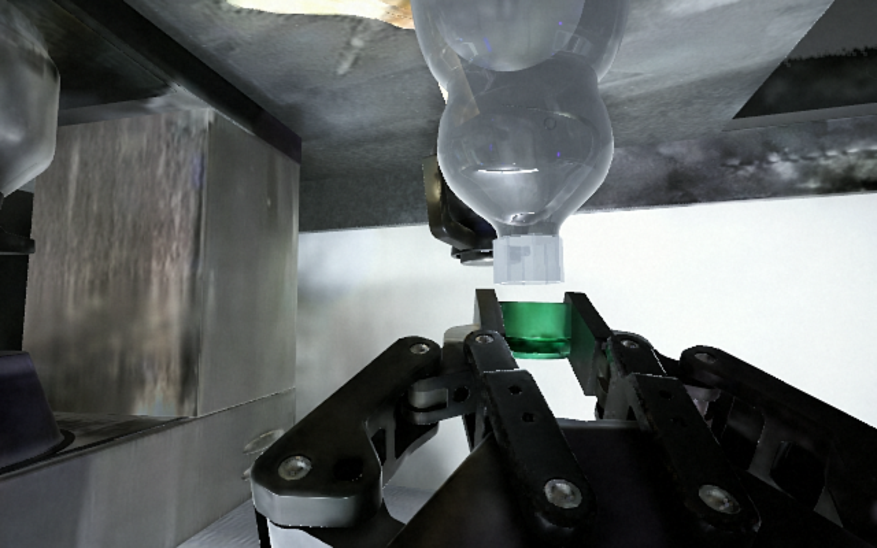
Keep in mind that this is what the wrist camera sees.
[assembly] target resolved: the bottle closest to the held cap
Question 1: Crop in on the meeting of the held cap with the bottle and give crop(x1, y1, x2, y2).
crop(460, 250, 600, 390)
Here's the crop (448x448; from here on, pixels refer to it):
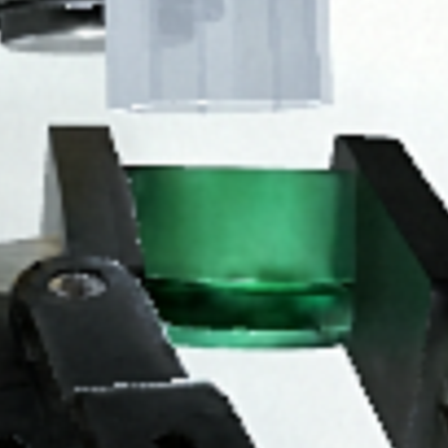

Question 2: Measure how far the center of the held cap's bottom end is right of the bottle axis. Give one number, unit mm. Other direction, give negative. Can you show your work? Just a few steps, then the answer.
Leading end at (222, 167), bottle at (220, 108)
Gap along the axis ≈ 6.5 mm
Pushed straight on, it lands at (220, 113)
Its miss has a component of 0.7 px right
Scale that way ≈ 8.83 px/mm
Offset = 0.7 / 8.83 = 0.1 mm
So: 0.1

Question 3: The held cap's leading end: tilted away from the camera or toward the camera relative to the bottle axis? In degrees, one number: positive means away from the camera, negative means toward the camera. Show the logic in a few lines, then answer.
If it were straight, the held cap would be seen about 88° from end-on
It's seen about 89° from end-on
Its back end leans 89 - 88 = 1° away from the camera, so its leading end points toward the camera
So: -1

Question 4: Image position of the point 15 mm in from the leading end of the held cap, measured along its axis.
(221, 294)

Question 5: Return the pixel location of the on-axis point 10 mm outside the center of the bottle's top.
(222, 196)

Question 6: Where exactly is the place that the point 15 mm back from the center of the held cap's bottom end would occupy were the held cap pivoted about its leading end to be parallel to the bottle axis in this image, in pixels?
(226, 294)
